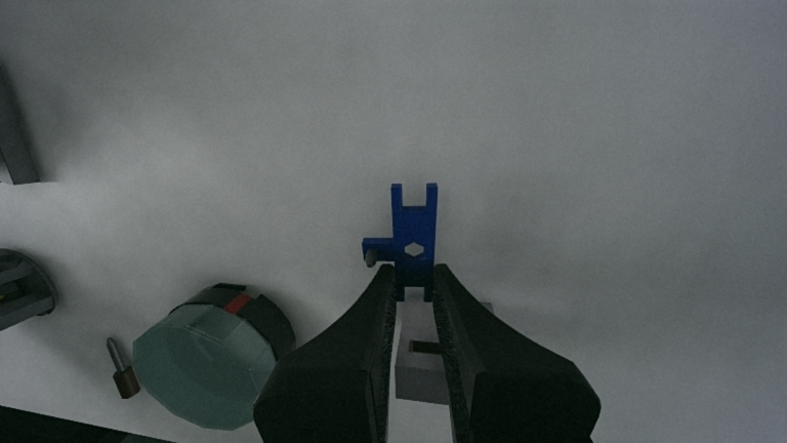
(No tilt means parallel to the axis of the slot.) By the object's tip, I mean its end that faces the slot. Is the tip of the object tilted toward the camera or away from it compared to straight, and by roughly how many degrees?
Away from the camera, 11°
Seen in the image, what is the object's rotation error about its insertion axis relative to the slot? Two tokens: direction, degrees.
anticlockwise 5
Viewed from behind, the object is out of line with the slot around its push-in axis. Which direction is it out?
Counterclockwise
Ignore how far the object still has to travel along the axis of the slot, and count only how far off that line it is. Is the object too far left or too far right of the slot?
left
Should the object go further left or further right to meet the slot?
right
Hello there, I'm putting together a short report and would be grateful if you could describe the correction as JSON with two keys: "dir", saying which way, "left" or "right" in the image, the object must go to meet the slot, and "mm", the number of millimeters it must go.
{"dir": "right", "mm": 9.4}
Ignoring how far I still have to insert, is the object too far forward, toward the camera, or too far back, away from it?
It's too far back.
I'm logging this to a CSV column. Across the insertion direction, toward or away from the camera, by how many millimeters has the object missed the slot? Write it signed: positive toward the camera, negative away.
-11.3
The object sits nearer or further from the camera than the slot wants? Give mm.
Further, 11.3 mm.
